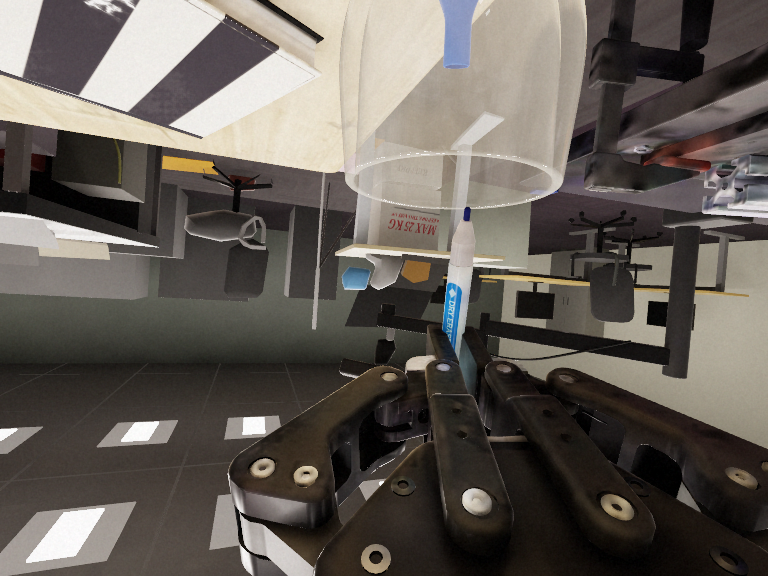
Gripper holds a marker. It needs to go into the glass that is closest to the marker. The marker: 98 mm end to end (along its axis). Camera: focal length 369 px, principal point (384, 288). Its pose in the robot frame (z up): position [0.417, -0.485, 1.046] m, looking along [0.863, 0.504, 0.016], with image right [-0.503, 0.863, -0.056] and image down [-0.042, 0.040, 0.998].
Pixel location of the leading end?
(467, 206)

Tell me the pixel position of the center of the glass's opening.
(448, 188)

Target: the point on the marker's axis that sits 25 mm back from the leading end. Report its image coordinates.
(460, 269)

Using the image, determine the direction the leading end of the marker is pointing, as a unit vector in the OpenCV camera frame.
[0.01, -0.89, -0.45]

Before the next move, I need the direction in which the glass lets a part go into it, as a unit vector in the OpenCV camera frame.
[0.06, -1.00, -0.02]

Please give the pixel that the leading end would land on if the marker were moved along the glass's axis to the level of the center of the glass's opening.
(469, 186)

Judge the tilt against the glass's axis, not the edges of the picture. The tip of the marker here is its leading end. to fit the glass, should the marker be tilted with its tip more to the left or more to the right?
left

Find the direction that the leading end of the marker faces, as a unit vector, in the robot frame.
[-0.36, -0.25, -0.90]

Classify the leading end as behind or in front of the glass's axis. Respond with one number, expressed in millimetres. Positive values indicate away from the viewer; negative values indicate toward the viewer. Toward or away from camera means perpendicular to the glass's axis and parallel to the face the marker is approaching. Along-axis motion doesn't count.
-3

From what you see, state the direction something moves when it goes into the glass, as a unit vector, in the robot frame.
[0.00, 0.00, -1.00]

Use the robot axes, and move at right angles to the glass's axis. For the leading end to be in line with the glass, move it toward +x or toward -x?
+x

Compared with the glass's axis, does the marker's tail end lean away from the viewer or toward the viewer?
away

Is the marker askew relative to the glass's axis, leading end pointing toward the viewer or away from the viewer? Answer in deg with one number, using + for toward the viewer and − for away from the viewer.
26

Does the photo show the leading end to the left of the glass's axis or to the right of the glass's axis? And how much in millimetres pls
7 mm right

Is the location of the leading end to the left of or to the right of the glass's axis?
right

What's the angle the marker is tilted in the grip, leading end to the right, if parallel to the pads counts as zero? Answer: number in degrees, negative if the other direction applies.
0
